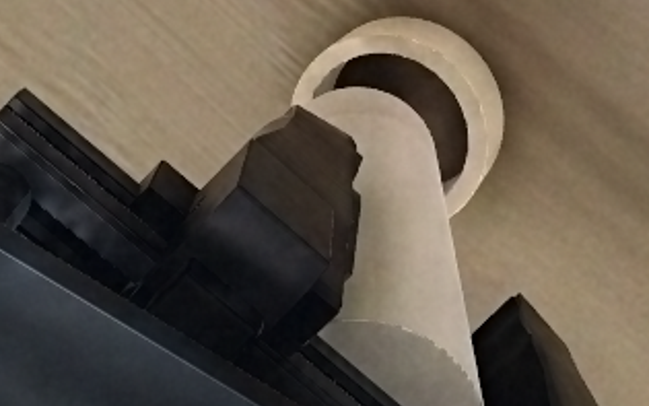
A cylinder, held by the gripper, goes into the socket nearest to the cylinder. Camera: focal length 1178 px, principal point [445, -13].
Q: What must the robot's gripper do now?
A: Swing the cylinder's back end 19° left, pivoting on its leading end. Then slide it straight in.

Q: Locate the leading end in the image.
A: [356, 164]

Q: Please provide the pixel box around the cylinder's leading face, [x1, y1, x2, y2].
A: [275, 86, 436, 240]

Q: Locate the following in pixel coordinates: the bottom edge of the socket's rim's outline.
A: [387, 214]

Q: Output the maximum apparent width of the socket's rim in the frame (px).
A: 168 px

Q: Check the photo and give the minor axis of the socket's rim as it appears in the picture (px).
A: 152 px

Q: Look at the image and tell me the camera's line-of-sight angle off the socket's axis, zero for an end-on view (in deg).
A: 25°

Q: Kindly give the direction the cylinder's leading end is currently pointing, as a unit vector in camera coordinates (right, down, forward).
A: [-0.07, -0.18, 0.98]

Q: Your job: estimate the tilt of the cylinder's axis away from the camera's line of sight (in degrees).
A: 19°

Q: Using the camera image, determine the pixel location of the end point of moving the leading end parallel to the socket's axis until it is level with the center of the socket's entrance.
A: [385, 134]

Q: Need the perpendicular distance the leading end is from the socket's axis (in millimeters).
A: 0.2 mm
